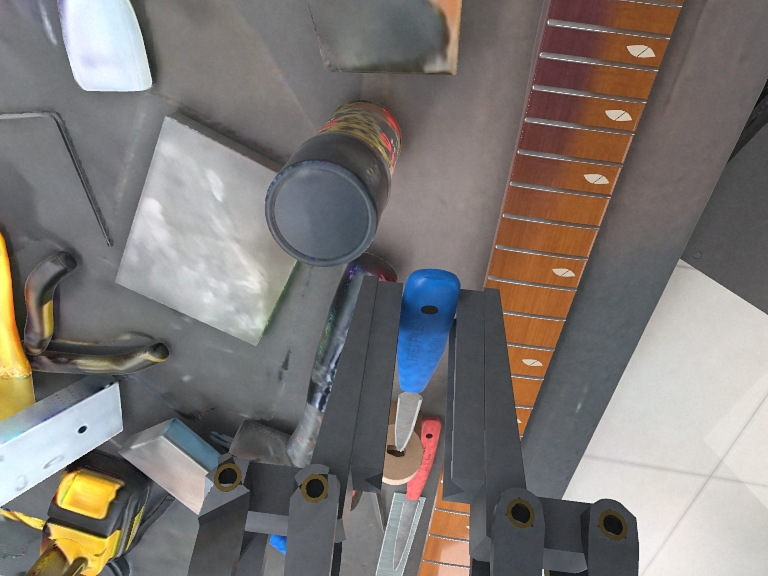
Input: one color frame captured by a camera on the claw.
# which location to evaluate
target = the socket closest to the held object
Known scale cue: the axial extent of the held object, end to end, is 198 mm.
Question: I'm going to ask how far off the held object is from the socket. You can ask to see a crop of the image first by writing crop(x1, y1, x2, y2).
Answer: crop(340, 410, 440, 510)
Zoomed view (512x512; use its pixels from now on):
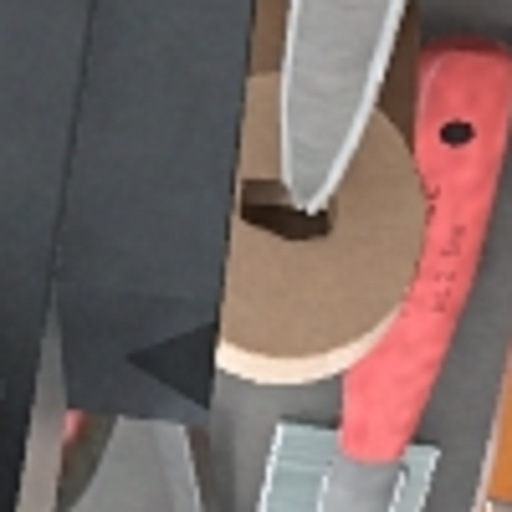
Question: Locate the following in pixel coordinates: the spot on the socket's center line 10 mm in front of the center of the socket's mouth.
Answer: [290, 195]
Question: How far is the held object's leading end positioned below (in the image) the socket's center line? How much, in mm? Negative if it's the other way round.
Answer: 0.3
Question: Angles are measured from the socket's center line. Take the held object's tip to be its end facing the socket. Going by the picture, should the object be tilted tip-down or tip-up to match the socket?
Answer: tip-up
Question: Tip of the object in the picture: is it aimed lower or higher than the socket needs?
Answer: lower
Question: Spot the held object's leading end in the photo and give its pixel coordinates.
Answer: [306, 206]
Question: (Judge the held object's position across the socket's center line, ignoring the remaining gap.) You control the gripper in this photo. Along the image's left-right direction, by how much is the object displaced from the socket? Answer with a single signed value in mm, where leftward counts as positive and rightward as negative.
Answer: -2.1 mm
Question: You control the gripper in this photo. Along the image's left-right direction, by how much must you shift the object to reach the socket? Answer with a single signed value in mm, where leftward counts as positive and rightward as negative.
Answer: +2.1 mm
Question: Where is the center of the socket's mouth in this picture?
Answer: [287, 211]
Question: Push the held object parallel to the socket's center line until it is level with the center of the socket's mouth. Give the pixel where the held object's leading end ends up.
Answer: [304, 213]
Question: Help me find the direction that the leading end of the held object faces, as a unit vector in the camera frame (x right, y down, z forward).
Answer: [-0.02, 0.52, 0.85]
